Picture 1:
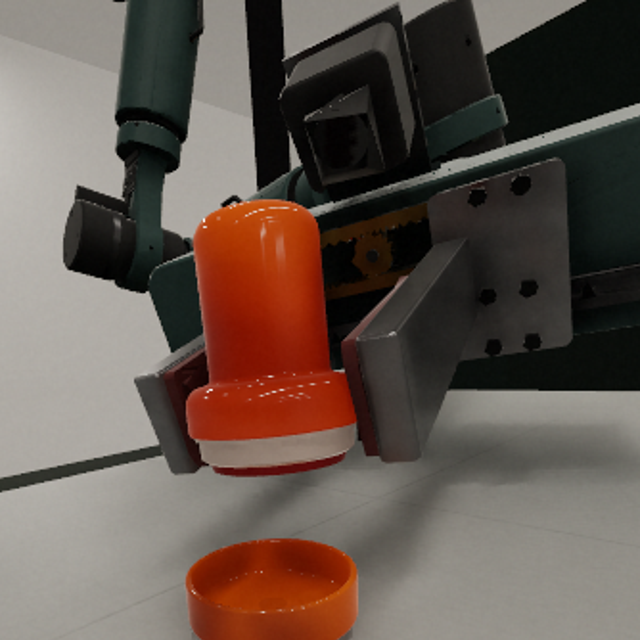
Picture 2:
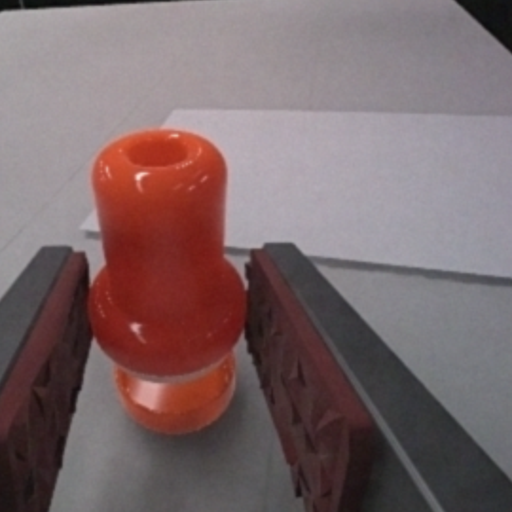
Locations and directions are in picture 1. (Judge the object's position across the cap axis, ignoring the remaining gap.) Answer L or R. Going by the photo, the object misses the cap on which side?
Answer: R
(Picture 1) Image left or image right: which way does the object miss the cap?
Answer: Image right
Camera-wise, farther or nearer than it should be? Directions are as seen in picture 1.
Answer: Farther
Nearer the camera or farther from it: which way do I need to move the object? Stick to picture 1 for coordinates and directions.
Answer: Nearer the camera.
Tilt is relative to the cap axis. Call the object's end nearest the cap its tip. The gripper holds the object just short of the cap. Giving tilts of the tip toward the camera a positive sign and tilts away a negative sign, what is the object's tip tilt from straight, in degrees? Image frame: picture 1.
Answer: +3°
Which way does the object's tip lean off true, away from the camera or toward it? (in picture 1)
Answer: Toward
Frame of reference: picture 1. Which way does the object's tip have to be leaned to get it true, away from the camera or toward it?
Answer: Away
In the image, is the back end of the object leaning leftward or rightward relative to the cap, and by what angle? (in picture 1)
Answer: Leftward, 2°
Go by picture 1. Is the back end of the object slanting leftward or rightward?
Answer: It slants leftward.
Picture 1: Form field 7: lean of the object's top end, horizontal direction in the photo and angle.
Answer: Left, 2°
